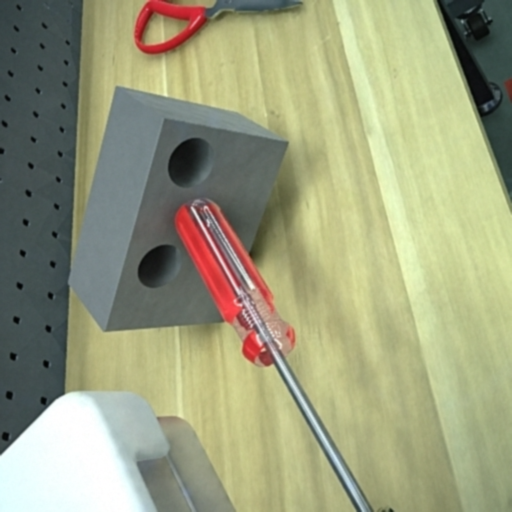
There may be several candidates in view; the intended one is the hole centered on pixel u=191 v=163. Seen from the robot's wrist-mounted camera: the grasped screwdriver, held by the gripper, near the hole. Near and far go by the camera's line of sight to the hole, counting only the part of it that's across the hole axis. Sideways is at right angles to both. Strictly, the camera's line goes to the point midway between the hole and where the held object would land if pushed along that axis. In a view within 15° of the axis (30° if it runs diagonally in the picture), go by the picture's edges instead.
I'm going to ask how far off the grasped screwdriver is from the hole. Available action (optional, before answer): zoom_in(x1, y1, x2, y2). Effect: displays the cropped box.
zoom_in(70, 40, 370, 340)
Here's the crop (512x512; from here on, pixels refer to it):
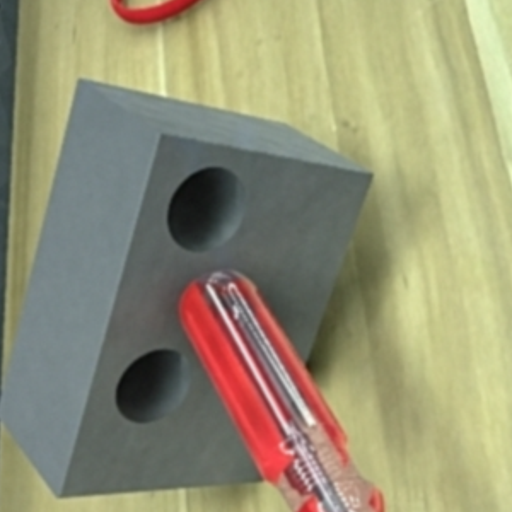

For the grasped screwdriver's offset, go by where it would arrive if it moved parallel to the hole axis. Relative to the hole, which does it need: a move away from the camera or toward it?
toward

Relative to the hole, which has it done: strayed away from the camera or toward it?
away

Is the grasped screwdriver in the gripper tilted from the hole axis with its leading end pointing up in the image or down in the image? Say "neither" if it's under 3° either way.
Up

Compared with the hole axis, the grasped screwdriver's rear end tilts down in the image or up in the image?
Down

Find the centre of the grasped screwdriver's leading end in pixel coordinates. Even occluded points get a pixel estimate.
(211, 292)

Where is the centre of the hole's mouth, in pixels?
(207, 210)

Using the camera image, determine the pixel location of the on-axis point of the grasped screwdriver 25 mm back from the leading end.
(246, 354)

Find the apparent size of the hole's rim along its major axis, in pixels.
91

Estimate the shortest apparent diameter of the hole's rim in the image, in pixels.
72

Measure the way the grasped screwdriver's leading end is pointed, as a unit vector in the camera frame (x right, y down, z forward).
[-0.43, -0.69, 0.59]

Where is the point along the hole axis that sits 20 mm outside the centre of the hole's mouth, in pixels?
(248, 240)

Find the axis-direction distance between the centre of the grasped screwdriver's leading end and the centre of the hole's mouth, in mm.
2
